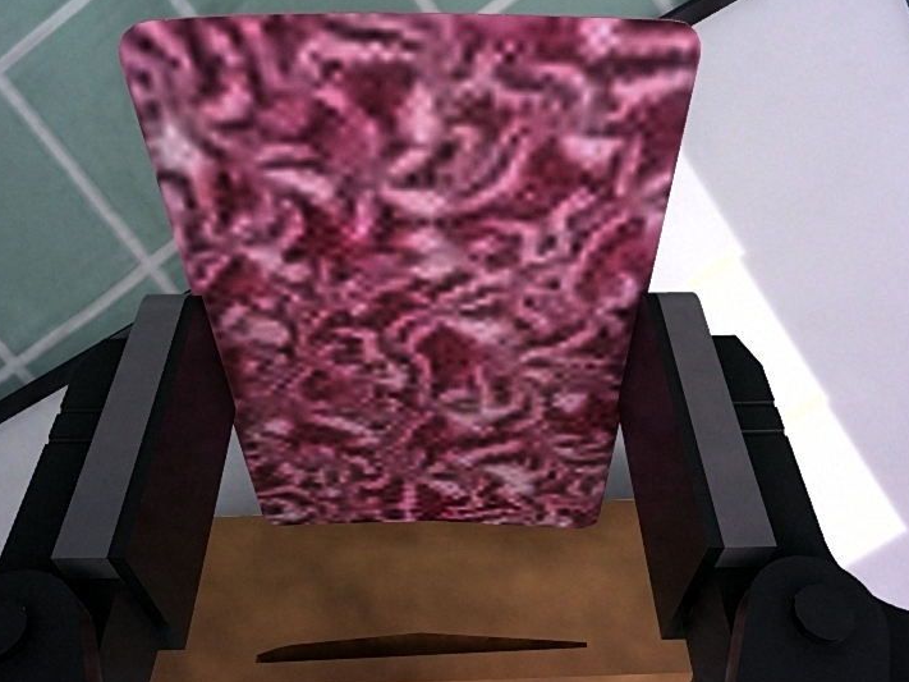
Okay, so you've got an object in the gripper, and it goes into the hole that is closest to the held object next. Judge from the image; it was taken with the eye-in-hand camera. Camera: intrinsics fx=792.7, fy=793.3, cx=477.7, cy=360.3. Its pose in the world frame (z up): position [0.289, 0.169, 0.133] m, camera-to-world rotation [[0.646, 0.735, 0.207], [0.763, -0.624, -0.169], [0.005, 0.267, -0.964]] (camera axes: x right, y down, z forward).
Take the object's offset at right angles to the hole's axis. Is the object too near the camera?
No
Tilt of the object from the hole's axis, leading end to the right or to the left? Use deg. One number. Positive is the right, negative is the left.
-4
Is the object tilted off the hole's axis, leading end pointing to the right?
No
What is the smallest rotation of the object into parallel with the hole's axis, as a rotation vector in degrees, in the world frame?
[2, -1, 4]
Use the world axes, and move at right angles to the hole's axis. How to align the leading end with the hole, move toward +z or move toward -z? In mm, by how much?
10.8 mm +z
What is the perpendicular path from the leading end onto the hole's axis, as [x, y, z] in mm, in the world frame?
[2.7, -6.6, 10.8]
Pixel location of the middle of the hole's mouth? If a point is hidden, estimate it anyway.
(421, 643)
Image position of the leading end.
(432, 524)
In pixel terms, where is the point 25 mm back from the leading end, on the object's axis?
(429, 429)
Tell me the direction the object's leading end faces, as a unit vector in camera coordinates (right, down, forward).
[-0.02, 0.71, 0.71]
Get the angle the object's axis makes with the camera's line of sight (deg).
33
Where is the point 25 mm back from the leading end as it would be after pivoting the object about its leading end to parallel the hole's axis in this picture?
(416, 430)
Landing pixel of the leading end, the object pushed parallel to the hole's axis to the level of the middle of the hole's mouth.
(441, 578)
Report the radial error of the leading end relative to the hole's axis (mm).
13.0
